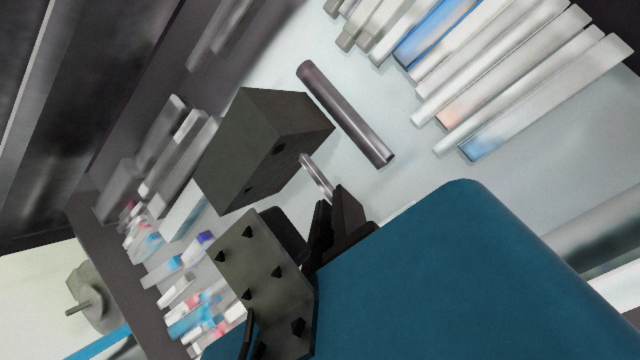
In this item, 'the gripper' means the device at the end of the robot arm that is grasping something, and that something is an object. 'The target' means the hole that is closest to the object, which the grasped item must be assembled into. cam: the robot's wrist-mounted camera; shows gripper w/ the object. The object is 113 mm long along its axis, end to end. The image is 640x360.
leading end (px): [300, 153]
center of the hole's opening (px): [278, 149]
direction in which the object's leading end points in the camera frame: [-0.60, -0.78, 0.16]
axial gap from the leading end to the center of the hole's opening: 13 mm
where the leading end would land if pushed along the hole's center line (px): [289, 140]
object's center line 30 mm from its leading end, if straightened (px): [326, 185]
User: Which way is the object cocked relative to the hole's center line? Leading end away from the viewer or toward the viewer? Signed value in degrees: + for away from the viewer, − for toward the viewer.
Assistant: -1
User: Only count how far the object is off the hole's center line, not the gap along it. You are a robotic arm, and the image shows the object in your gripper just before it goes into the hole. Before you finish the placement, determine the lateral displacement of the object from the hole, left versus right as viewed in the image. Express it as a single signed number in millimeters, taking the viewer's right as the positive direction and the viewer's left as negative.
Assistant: +10 mm
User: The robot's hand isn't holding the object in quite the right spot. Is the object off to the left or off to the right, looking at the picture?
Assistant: It's off to the right.
